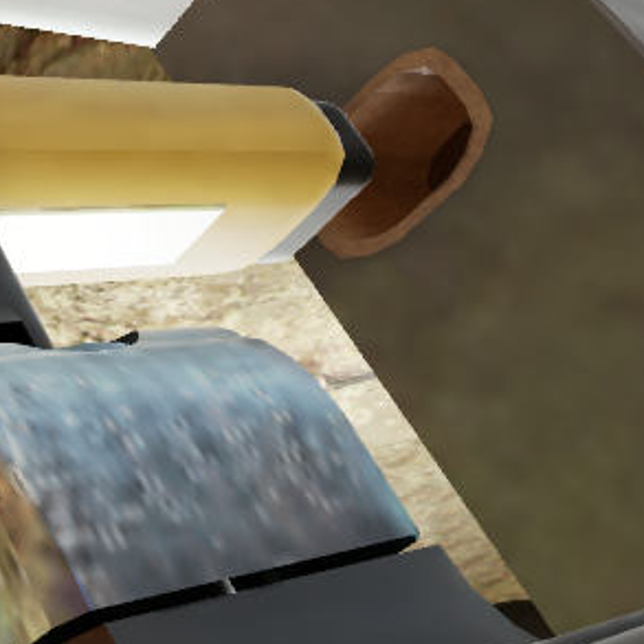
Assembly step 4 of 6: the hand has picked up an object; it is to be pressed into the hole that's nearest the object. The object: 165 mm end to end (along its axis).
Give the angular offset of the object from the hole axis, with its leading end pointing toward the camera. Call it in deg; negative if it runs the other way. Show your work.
If it were straight, the object would be seen about 37° from end-on
It's seen about 38° from end-on
Its tail end leans 38 - 37 = 1° away from the camera, so its leading end points toward the camera
Answer: 1

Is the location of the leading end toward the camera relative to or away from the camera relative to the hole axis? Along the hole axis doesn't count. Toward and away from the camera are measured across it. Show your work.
Leading end at [313, 182], hole at [386, 156]
Gap along the axis ≈ 15.7 mm
Pushed straight in, it lands at [440, 179]
Its miss has a component of 52.3 px toward the camera
Scale that way ≈ 11.33 px/mm
Offset = 52.3 / 11.33 = 4.6 mm
Answer: toward

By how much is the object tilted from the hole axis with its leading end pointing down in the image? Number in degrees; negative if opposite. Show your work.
Leading end at [313, 182]
20 mm back along its center line: [114, 185]
If it were straight, that would be at [118, 187]
The difference has a component of 2.9 px up in the image
At about 15.49 px/mm, that's 2.9 / 15.49 = 0.2 mm
Its tail end leans asin(0.2 / 20) = 1° that way, so its leading end points down in the image
Answer: 1

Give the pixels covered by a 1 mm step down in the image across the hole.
12.4

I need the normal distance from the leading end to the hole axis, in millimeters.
5.0 mm
